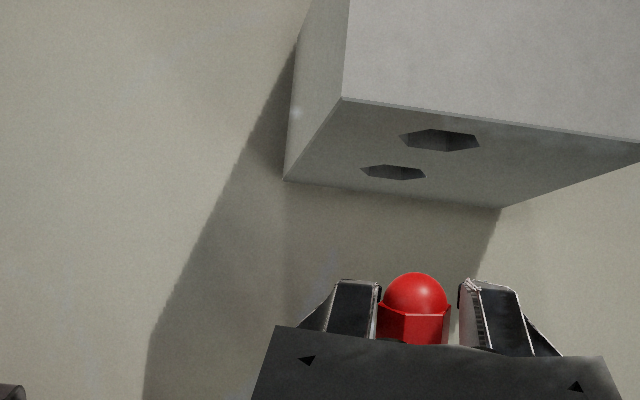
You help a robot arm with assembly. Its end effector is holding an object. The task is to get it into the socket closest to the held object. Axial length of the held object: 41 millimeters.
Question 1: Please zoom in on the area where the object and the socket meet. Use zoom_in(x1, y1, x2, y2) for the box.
zoom_in(240, 0, 590, 350)
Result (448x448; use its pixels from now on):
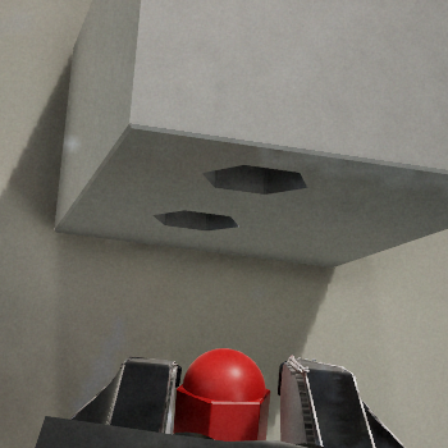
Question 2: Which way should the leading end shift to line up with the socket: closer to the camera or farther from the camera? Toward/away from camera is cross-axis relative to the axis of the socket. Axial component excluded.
Farther
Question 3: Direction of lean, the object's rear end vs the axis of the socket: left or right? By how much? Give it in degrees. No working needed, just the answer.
Left, 1.0°
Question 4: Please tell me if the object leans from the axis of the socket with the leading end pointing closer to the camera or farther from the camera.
Closer
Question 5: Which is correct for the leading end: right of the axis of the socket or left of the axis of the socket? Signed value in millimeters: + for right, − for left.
-2.6
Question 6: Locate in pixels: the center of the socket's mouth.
[255, 180]
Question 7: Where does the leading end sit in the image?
[227, 349]
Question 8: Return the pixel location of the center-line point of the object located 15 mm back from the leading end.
[219, 437]
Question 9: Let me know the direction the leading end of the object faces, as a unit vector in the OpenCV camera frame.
[0.06, -0.99, -0.16]
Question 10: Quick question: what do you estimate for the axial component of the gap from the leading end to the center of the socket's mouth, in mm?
30.2 mm
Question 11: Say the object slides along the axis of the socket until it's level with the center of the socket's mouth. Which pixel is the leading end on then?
[240, 170]
